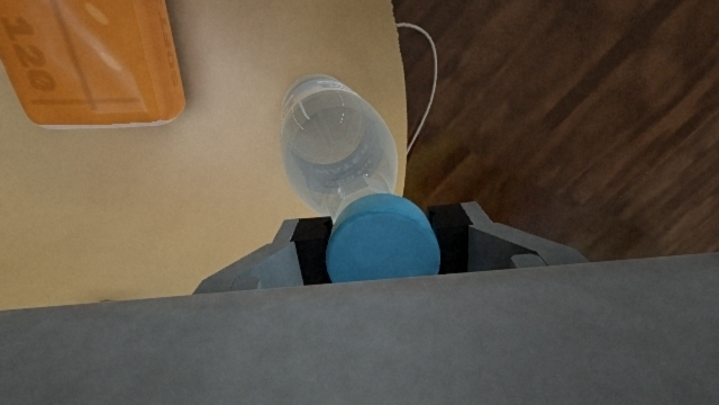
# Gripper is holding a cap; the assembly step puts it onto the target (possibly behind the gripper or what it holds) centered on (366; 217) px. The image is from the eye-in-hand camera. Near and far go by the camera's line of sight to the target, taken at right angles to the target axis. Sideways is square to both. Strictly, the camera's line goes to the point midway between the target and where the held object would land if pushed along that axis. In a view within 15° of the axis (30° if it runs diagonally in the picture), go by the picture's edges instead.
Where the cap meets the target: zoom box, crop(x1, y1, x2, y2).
crop(320, 130, 500, 310)
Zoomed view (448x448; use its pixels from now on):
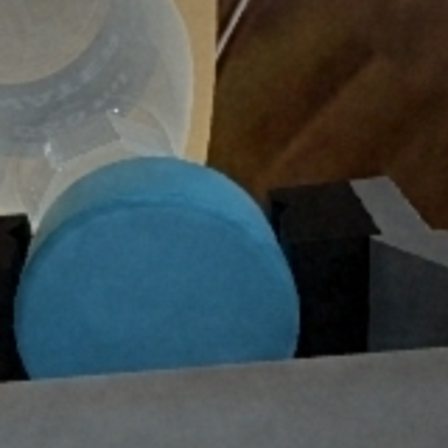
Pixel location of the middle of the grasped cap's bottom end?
(152, 272)
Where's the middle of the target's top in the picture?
(116, 216)
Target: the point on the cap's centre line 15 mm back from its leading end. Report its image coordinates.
(156, 330)
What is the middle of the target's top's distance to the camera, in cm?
12.6 cm
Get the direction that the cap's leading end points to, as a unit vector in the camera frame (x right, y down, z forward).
[0.04, -0.31, 0.95]
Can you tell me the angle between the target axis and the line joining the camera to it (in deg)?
31 deg
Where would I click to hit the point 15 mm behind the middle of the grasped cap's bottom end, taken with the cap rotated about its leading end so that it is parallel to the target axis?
(188, 346)
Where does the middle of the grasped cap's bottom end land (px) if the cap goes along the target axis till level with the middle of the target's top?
(111, 188)
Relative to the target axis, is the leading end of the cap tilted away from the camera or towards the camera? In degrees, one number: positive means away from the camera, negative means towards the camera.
13
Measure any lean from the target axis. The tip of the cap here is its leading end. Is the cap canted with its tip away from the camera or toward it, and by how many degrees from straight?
Tip away from the camera, 13°
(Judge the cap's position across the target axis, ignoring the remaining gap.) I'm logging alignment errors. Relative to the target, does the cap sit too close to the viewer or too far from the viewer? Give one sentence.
It sits too close to the viewer.
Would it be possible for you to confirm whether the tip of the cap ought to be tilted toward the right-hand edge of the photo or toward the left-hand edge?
It ought to be tilted toward the left-hand edge.
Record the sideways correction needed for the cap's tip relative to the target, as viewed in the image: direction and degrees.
Left, 9°
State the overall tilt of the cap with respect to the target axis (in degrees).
16 deg
